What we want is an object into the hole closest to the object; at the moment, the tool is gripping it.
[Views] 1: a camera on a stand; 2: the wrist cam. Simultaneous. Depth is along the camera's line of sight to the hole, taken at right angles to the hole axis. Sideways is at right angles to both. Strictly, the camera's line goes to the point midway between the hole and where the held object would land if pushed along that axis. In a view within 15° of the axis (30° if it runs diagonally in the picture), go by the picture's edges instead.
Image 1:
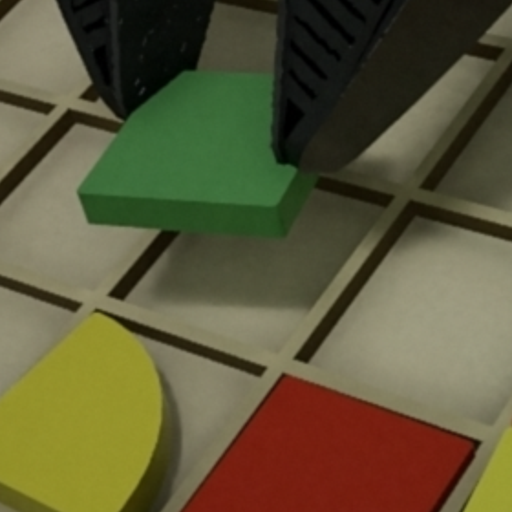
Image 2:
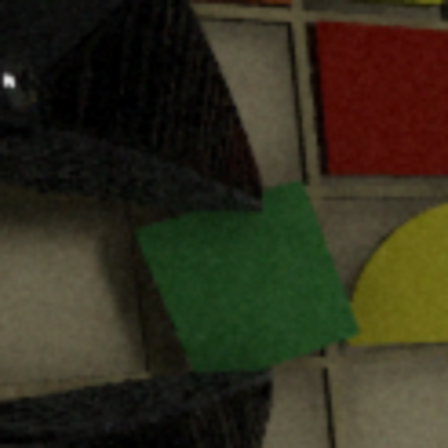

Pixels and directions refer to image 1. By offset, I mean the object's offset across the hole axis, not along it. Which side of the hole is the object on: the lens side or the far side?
the far side
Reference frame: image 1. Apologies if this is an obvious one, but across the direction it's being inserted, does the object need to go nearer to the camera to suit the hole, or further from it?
nearer
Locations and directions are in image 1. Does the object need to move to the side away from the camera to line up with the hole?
No
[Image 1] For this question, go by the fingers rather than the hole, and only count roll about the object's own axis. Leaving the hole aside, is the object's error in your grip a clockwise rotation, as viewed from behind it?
No
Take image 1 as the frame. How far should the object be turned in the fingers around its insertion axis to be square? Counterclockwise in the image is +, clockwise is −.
-18°
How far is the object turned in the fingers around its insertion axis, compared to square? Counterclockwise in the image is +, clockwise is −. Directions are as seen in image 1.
18°
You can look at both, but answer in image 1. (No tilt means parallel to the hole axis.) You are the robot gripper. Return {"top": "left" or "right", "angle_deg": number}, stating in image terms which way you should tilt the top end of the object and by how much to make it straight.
{"top": "left", "angle_deg": 7}
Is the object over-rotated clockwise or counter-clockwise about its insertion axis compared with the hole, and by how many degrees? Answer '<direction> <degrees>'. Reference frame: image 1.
counter-clockwise 16
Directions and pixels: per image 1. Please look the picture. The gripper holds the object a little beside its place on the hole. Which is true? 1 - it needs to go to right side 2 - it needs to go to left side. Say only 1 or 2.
2
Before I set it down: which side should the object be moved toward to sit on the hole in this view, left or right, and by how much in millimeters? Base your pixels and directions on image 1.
Left, 1.1 millimeters
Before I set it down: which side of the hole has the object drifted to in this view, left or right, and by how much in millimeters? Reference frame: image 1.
Right, 1.1 millimeters
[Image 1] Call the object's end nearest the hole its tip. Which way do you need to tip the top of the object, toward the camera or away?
toward
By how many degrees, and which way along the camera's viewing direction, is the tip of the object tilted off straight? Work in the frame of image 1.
5° toward the camera
